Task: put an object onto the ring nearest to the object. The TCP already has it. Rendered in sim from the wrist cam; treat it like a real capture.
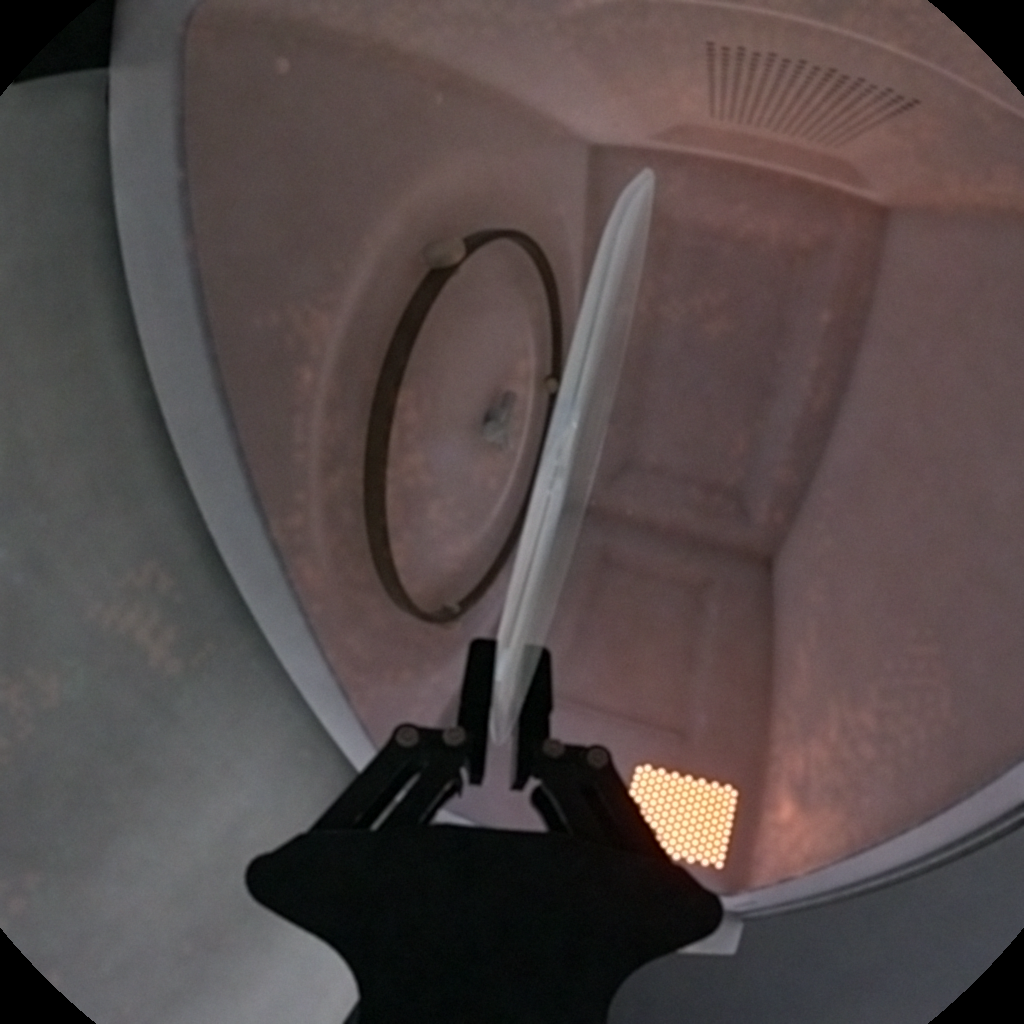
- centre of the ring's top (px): (502, 433)
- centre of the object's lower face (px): (555, 452)
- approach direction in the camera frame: [-0.92, -0.26, 0.30]
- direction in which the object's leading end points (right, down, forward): [-0.96, -0.26, 0.08]
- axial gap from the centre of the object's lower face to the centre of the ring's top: 26 mm
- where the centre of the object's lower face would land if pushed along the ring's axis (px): (501, 439)
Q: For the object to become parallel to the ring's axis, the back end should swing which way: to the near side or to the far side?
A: near side
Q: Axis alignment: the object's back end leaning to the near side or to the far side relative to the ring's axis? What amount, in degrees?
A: far side, 12 deg
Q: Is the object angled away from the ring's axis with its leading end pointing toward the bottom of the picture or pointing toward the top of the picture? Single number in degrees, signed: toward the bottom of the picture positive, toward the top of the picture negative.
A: -2
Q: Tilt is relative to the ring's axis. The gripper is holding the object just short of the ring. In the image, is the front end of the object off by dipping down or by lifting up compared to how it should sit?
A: up
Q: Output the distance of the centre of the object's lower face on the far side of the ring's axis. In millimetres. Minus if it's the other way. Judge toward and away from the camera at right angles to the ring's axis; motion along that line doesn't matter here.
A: 0
